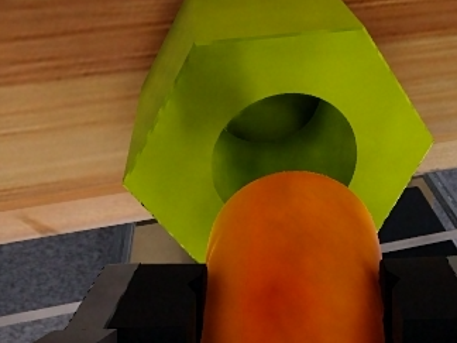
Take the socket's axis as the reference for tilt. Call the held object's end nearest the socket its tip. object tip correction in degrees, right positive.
-8
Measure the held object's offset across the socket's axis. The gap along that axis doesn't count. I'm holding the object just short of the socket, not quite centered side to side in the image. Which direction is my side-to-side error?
Leftward.
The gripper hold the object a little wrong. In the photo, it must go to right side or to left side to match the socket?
Right side
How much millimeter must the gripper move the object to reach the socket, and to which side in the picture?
2.7 mm to the right
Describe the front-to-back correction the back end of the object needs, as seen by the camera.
Leaning away from the camera
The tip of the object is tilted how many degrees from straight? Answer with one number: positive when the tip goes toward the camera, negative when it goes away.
-9°
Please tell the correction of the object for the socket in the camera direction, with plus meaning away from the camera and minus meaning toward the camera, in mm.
-5.0 mm
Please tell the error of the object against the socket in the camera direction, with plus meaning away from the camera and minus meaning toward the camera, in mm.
+5.0 mm
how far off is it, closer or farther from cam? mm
farther, 5.0 mm
